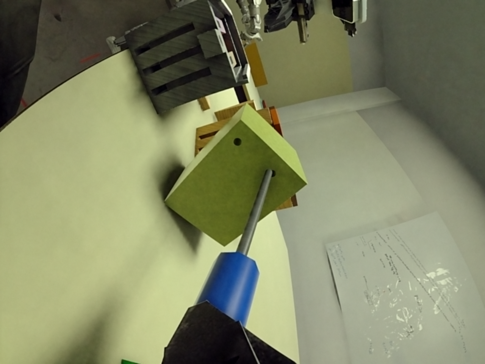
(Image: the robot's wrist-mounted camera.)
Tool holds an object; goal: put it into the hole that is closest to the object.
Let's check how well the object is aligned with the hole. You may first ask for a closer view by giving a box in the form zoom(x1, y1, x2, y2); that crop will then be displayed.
zoom(220, 130, 320, 230)
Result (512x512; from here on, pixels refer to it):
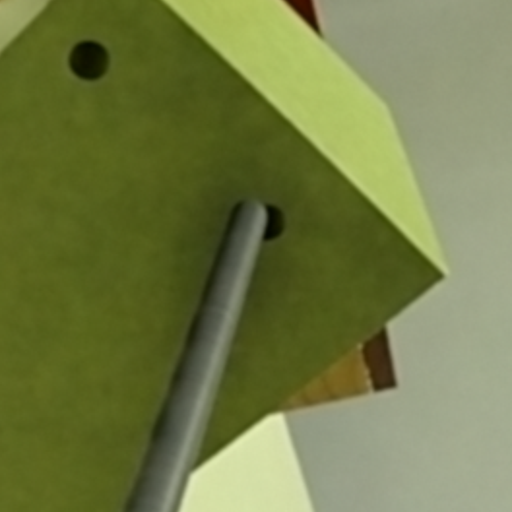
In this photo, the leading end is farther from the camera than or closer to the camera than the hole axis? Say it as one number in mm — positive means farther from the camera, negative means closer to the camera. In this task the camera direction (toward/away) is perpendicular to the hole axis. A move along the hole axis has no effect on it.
-3.3
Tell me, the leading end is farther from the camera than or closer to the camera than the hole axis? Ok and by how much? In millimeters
Closer, 3.3 mm
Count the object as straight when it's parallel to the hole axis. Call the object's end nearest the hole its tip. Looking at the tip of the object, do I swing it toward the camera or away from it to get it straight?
Toward
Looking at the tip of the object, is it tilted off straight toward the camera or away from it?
Away
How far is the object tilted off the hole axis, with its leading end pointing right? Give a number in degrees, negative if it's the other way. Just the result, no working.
9.5
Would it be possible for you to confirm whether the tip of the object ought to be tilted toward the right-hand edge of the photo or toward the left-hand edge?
It ought to be tilted toward the left-hand edge.
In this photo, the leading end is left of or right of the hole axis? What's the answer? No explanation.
Left
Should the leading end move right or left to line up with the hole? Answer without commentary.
Right
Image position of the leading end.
(250, 210)
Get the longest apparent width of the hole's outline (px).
40 px
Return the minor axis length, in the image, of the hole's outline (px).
36 px
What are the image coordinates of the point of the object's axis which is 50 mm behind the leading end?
(169, 455)
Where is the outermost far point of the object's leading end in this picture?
(252, 225)
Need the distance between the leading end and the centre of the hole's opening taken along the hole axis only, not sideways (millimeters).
2.7 mm
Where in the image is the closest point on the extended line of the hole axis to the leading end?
(267, 232)
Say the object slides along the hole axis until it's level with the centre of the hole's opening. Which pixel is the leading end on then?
(250, 200)
